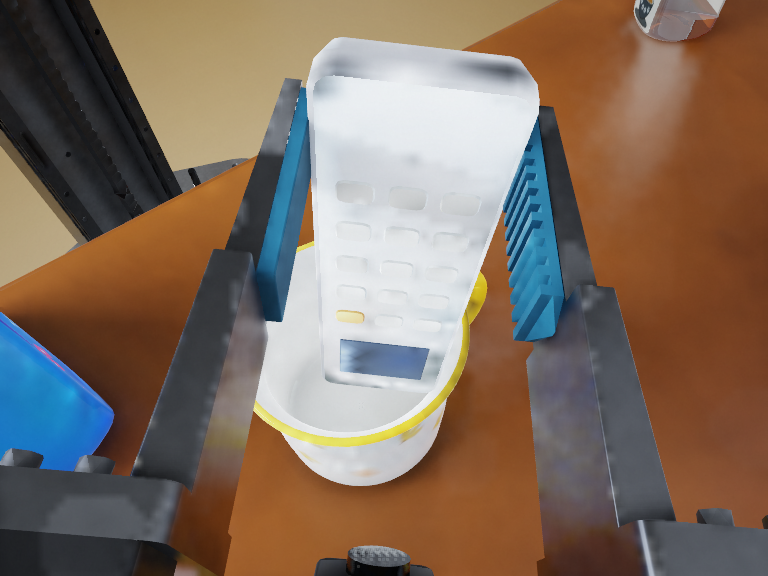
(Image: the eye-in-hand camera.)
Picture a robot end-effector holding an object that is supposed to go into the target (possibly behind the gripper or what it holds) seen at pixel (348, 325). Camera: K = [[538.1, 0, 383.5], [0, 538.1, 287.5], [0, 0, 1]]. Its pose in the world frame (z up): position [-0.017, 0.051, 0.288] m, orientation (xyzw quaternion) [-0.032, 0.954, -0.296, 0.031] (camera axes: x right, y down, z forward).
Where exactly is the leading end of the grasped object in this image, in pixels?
(379, 376)
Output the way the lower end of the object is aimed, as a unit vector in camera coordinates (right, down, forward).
[-0.07, 0.56, 0.82]
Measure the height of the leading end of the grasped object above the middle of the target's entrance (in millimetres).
2.2
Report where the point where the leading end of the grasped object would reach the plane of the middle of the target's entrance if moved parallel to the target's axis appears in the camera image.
(379, 378)
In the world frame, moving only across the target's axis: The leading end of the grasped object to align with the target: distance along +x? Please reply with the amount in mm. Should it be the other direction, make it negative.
15.3
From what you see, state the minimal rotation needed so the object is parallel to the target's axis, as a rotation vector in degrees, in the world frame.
[0, 6, 0]
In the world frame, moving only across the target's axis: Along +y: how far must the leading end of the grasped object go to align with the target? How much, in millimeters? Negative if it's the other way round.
-23.7
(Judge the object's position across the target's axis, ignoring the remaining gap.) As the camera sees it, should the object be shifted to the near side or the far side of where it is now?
the far side
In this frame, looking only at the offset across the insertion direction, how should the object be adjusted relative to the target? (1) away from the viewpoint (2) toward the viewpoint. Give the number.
1
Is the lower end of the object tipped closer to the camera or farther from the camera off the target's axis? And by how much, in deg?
1.3° farther
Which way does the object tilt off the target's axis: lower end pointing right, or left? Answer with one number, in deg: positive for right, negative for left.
-6.3
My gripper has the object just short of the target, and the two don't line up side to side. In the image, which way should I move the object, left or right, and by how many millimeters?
Left, 9.4 mm
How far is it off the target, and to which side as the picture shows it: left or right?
9.4 mm to the right
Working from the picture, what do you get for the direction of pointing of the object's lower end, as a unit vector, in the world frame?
[0.11, 0.00, -0.99]
